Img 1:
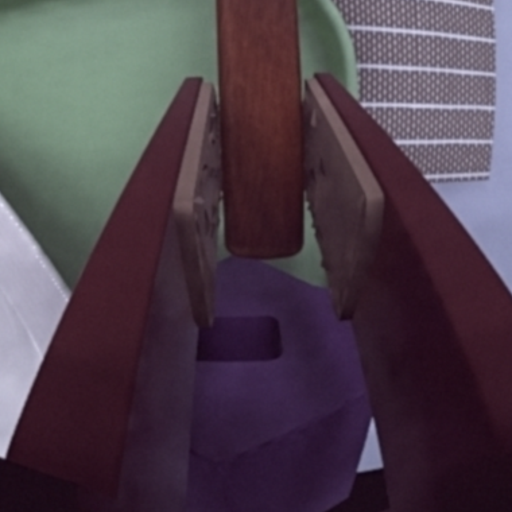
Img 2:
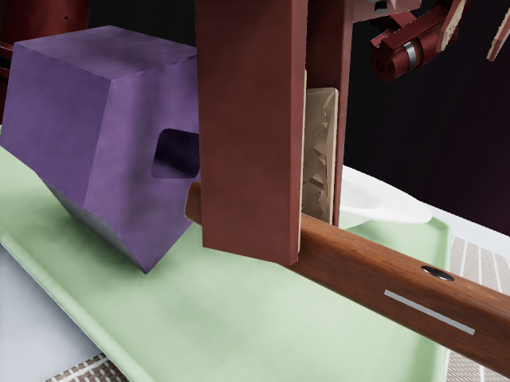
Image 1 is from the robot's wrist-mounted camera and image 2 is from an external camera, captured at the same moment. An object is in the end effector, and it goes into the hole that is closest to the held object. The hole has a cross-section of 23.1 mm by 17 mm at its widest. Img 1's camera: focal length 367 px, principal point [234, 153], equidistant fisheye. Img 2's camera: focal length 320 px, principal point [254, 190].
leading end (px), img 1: [264, 251]
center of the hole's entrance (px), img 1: [231, 337]
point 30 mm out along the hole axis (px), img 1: [220, 219]
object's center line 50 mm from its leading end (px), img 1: [257, 15]
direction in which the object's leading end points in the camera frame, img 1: [0.05, 0.96, 0.26]
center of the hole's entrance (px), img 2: [180, 155]
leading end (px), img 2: [200, 196]
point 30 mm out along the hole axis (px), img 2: [250, 189]
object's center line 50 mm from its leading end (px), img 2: [364, 271]
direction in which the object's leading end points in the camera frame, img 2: [-0.80, -0.32, 0.50]
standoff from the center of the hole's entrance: 0.019 m
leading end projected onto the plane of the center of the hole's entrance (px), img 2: [157, 173]
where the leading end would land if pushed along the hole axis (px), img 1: [267, 320]

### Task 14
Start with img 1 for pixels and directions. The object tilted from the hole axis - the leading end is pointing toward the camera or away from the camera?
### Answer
away

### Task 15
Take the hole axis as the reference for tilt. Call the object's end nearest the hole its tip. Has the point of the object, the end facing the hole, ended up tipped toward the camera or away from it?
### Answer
Away from it

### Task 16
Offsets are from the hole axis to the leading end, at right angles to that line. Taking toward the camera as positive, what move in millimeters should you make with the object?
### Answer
6 mm

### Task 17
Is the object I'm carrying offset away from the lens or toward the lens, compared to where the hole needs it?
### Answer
It's offset away from the lens.

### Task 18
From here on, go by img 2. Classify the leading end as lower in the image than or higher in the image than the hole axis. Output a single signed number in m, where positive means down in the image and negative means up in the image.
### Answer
+0.009

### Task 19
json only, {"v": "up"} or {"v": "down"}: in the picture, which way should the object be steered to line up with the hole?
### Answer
{"v": "up"}
